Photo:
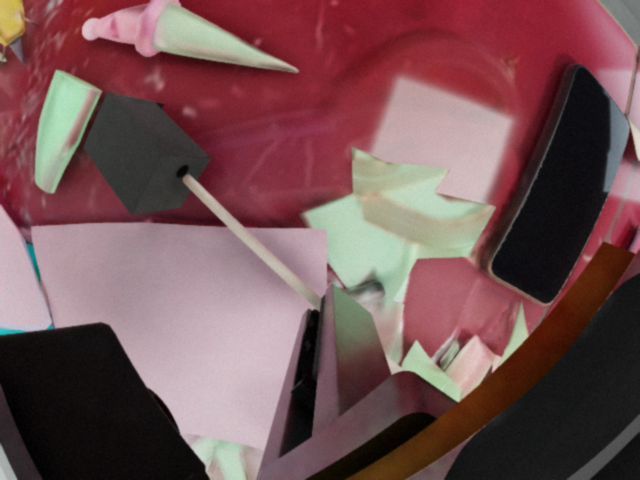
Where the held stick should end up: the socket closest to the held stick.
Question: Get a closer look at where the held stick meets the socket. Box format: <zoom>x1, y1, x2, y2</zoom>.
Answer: <zoom>140, 150, 240, 250</zoom>
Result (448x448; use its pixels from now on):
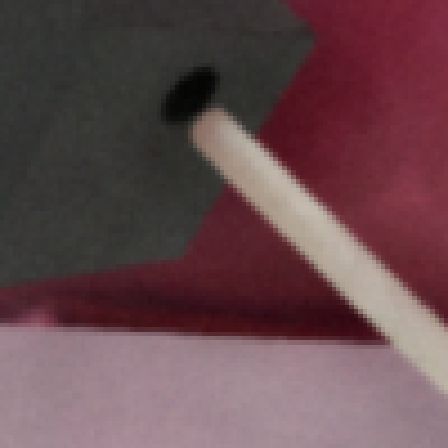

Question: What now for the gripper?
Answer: It's lined up and straight, so push it straight in.
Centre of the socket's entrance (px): (190, 95)
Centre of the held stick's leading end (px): (205, 123)
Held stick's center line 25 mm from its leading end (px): (381, 297)
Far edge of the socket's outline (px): (202, 108)
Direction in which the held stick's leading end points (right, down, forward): [-0.74, -0.66, 0.08]
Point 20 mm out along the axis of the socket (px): (322, 234)
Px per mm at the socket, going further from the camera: 5.4
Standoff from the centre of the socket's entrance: 3.2 mm
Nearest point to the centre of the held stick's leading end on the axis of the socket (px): (210, 117)
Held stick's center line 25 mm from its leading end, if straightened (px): (377, 303)
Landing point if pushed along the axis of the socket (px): (185, 102)
